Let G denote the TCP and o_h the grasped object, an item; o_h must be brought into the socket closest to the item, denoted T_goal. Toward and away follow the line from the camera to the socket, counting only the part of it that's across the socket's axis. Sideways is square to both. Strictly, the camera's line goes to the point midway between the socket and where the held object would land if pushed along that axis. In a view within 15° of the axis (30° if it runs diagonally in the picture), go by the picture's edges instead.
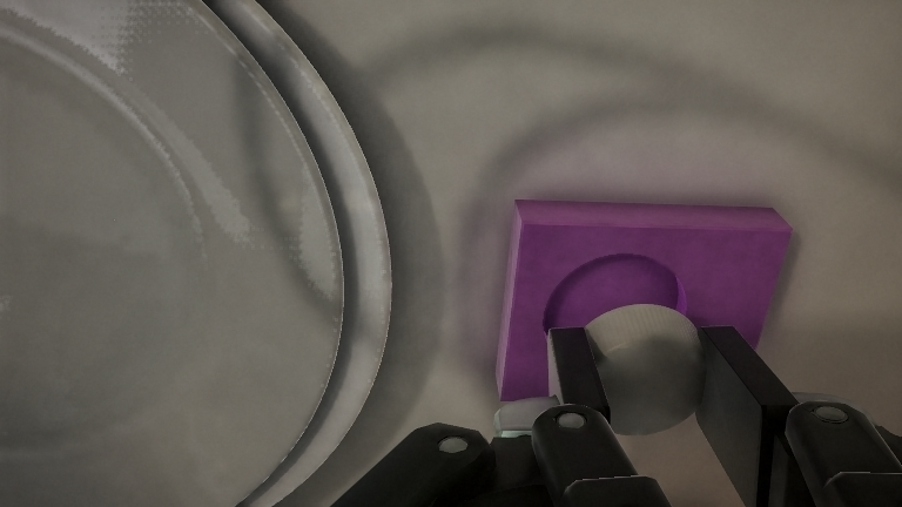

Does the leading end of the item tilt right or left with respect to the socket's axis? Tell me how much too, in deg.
right, 3 deg
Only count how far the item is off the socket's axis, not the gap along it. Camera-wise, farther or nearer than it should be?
Nearer
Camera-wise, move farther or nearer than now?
Farther
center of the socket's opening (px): (614, 317)
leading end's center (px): (633, 357)
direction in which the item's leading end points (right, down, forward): [-0.04, -0.53, 0.84]
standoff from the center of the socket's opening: 19 mm
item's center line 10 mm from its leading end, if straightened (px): (646, 387)
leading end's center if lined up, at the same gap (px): (635, 364)
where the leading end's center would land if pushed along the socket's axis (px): (612, 310)
